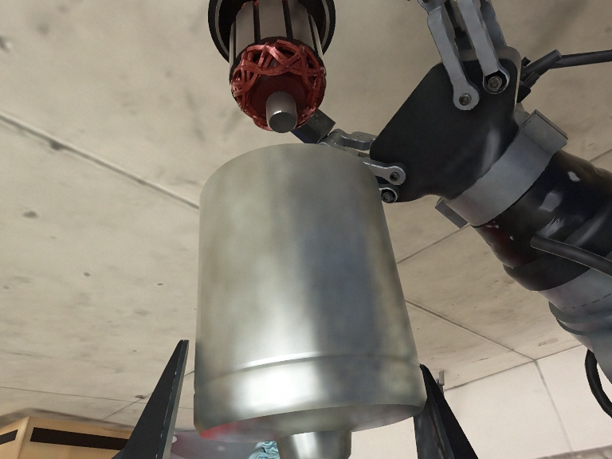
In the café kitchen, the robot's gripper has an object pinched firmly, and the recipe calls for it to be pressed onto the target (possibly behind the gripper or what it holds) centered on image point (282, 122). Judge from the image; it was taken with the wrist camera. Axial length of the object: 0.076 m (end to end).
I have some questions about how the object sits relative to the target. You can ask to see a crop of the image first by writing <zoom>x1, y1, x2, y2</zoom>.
<zoom>120, 60, 420, 360</zoom>
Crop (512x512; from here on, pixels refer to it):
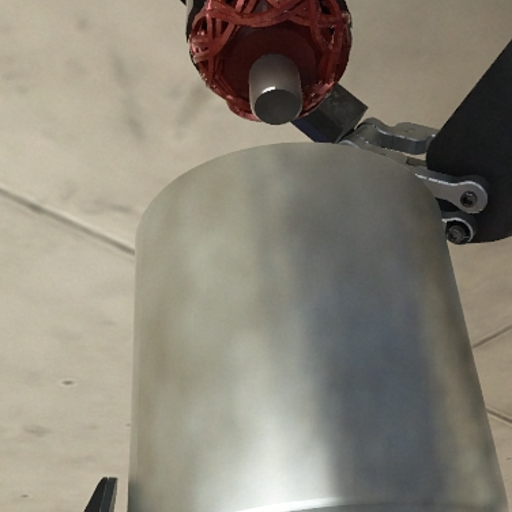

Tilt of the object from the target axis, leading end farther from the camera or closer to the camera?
Closer

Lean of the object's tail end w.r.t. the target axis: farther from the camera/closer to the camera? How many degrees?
Farther, 5.2°

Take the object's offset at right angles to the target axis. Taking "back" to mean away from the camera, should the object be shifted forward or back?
forward
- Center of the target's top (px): x=277, y=107
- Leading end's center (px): x=290, y=246
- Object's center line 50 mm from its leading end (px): x=316, y=503
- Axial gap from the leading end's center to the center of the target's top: 35.7 mm
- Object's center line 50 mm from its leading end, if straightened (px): x=315, y=494
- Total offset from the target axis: 5.1 mm
